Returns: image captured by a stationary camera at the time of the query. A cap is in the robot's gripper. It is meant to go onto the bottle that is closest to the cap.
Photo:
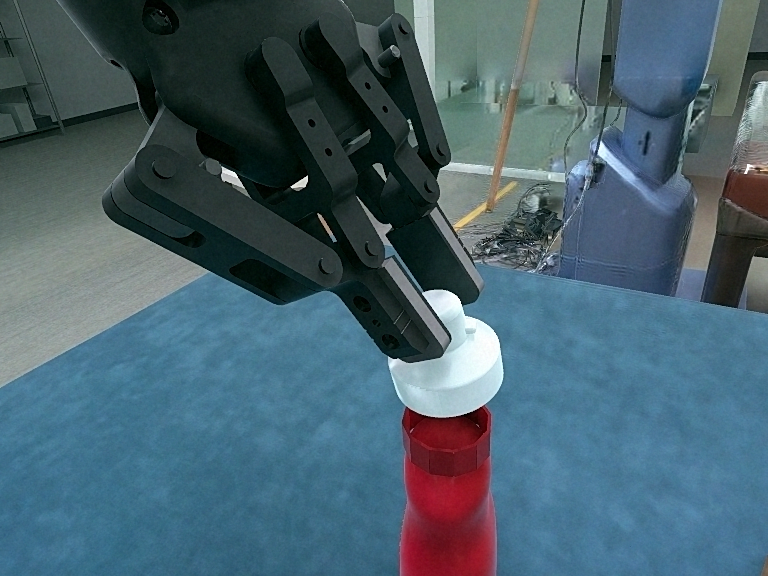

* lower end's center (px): [448, 376]
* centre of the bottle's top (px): [446, 418]
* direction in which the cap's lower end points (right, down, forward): [0.23, 0.82, 0.53]
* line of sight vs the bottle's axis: 47°
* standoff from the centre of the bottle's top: 20 mm
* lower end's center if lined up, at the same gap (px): [445, 379]
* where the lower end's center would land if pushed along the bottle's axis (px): [449, 415]
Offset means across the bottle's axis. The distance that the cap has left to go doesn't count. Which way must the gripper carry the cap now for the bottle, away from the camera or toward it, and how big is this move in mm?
Toward the camera, 1 mm.
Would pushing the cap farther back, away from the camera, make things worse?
Yes
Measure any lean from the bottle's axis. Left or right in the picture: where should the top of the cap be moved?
Right
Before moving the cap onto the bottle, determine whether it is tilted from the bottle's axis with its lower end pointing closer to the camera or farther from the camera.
farther
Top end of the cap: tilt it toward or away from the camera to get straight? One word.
away
